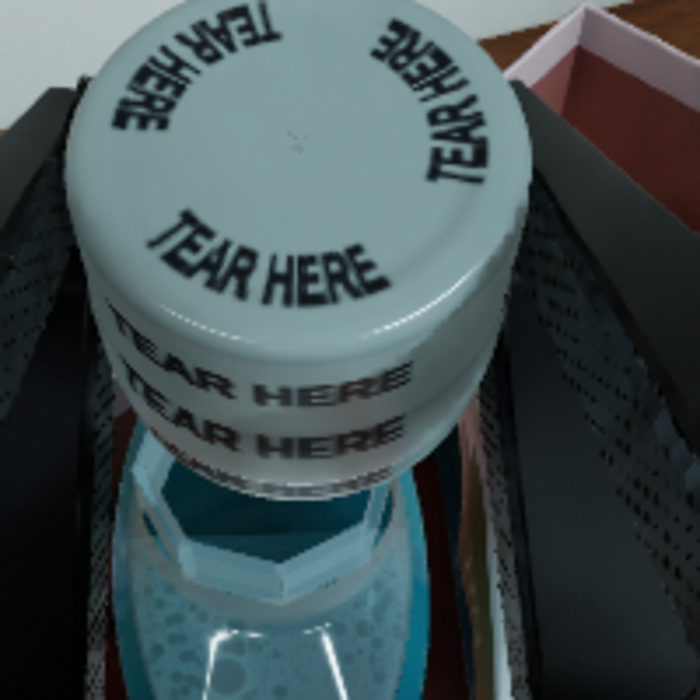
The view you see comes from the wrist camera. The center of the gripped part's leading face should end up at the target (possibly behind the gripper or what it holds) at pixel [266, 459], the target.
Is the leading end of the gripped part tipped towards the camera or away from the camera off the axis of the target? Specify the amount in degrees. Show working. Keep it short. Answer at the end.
Leading end at (300, 336)
30 mm back along its center line: (298, 159)
If it were straight, that would be at (303, 124)
The difference has a component of 33.7 px towards the camera
At about 11.2 px/mm, that's 33.7 / 11.2 = 3.0 mm
Its upper end leans asin(3.0 / 30) = 6° that way, so its leading end points away from the camera
Answer: Away, 6°
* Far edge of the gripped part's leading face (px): (297, 188)
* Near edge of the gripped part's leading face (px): (303, 503)
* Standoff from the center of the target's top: 21.1 mm
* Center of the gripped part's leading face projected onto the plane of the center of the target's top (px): (298, 432)
